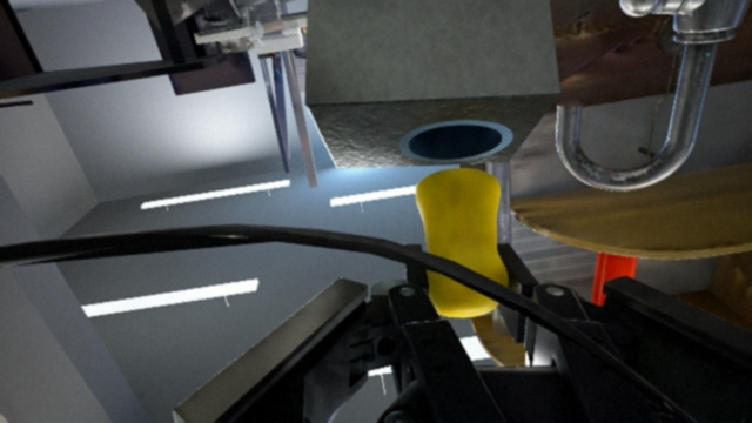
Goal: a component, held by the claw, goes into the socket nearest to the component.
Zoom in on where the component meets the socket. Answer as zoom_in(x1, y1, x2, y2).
zoom_in(320, 70, 660, 410)
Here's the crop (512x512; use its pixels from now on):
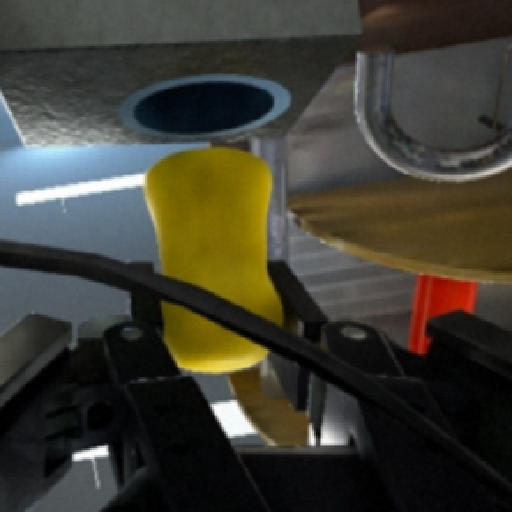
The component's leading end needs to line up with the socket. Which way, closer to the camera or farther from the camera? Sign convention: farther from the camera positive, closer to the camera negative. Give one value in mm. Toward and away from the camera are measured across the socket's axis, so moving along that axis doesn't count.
-16.3
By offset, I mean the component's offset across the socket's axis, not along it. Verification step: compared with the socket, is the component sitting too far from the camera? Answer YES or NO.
YES
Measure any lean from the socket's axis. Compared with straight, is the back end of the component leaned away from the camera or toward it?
Toward the camera
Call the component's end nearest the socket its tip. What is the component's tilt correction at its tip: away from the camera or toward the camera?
The tip needs 9° toward the camera.
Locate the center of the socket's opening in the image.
(202, 110)
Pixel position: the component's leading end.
(204, 172)
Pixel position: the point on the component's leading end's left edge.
(143, 177)
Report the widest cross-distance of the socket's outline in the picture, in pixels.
141
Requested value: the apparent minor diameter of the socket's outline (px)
51
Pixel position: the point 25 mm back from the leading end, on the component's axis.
(211, 262)
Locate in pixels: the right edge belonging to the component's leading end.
(269, 167)
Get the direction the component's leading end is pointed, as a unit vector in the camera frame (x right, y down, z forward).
[0.01, -0.93, 0.37]
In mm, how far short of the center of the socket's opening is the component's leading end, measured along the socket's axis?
11.4 mm
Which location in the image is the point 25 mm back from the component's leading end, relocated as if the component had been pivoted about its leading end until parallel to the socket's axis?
(210, 266)
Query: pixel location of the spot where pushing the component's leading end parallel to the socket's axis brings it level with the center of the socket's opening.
(202, 132)
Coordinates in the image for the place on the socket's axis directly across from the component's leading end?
(204, 154)
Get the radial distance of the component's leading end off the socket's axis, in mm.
16.3
